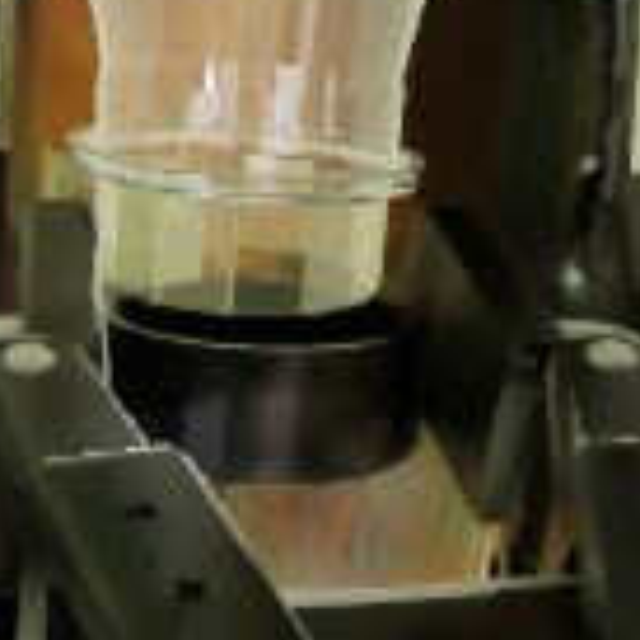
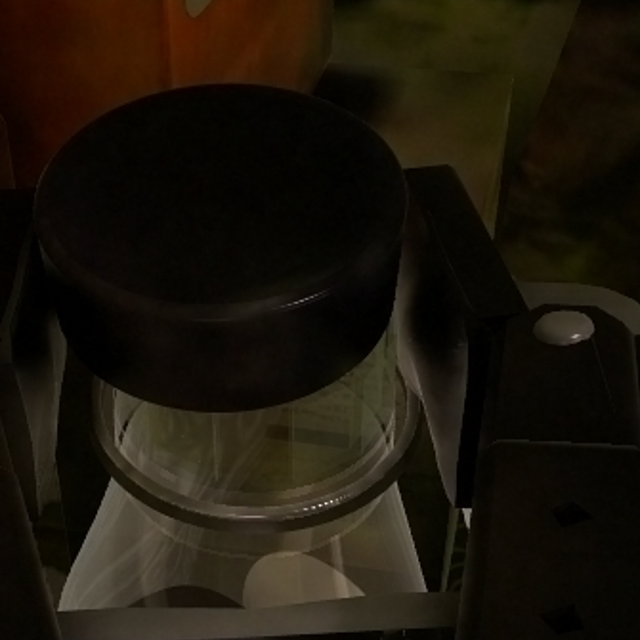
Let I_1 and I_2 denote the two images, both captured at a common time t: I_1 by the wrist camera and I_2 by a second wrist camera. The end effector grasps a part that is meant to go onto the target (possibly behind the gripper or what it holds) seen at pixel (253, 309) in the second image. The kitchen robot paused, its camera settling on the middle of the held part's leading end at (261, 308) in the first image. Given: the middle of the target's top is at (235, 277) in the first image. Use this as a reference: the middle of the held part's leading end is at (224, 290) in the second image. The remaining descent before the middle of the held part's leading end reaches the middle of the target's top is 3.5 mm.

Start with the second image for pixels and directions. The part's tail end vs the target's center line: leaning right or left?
Left

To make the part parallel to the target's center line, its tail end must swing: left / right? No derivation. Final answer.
Right

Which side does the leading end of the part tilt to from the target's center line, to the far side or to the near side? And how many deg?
3.4 degrees to the far side

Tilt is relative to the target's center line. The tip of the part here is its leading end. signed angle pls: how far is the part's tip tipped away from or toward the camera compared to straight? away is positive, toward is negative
+3.4°
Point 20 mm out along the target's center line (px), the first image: (219, 440)
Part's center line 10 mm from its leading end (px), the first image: (257, 392)
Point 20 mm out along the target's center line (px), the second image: (253, 165)
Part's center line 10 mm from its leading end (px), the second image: (219, 222)
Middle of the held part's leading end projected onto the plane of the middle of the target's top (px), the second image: (224, 313)
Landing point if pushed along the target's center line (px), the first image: (264, 279)
